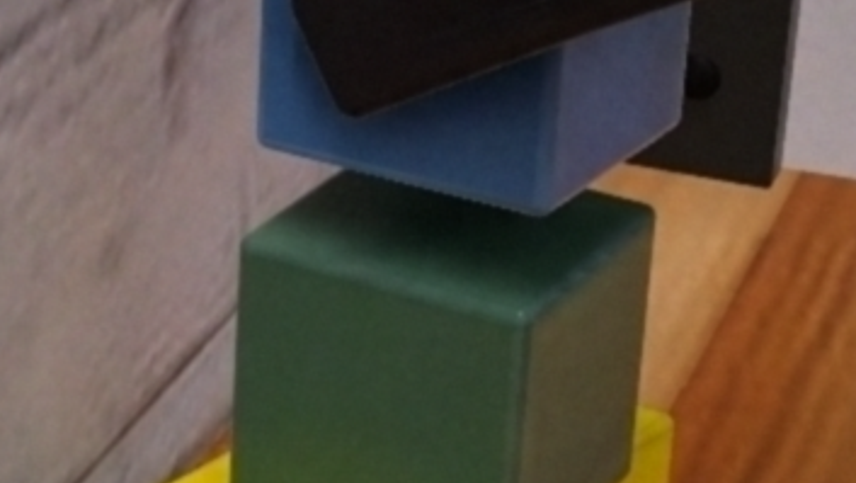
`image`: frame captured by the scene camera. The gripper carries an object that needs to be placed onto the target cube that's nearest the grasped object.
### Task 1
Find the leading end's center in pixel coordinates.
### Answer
(470, 138)
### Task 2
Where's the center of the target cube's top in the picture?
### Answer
(452, 218)
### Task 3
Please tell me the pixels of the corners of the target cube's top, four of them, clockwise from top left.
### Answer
(233, 234), (385, 131), (663, 202), (528, 317)
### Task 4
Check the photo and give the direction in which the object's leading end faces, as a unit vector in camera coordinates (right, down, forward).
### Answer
[-0.04, 0.93, 0.36]
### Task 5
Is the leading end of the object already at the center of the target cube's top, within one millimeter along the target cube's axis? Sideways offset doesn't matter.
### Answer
no
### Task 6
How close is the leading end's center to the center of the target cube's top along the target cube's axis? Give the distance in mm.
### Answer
8 mm
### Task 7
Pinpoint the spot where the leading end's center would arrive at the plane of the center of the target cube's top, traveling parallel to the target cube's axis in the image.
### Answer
(465, 214)
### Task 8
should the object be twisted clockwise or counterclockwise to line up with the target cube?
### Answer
counterclockwise
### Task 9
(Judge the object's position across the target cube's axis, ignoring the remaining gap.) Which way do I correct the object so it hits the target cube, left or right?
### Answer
left
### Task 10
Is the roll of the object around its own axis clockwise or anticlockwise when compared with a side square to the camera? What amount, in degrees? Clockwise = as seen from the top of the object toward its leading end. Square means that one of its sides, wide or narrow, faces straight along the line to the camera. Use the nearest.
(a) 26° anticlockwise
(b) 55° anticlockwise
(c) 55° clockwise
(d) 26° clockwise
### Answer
d
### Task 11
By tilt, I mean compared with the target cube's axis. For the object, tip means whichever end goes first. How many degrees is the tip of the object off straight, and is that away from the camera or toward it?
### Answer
2°, toward the camera
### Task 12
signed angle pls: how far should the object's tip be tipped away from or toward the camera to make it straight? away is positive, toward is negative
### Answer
+2°
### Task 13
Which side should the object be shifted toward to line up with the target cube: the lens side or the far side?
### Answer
the lens side
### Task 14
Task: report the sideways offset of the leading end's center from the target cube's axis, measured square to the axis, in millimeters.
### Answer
2 mm
